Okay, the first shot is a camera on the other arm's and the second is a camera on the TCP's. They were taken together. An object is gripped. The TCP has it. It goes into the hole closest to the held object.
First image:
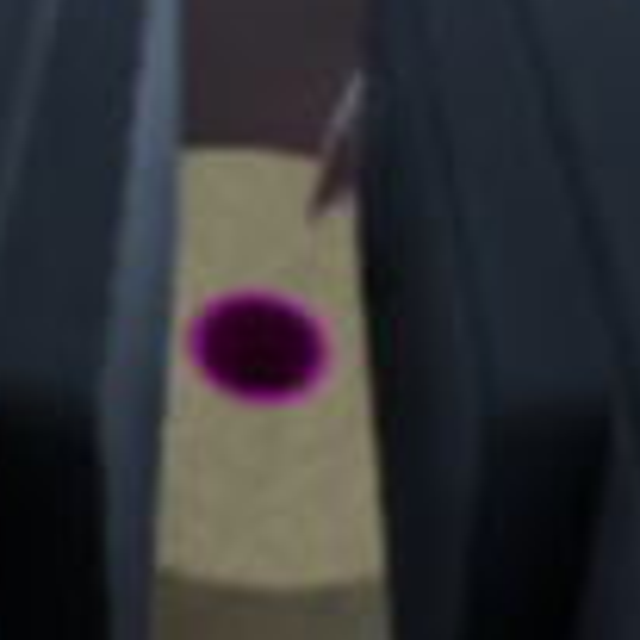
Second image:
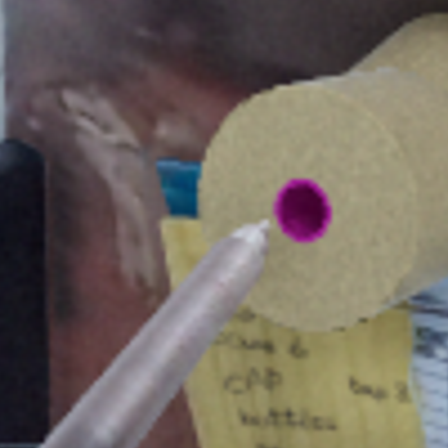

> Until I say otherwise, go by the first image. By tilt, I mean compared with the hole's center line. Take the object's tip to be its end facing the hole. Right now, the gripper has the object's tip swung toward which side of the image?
Left
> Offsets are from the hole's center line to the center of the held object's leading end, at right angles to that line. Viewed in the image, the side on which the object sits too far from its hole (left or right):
Right
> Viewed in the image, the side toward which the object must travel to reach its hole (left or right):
Left
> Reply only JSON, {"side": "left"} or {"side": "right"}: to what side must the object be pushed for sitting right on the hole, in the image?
{"side": "left"}
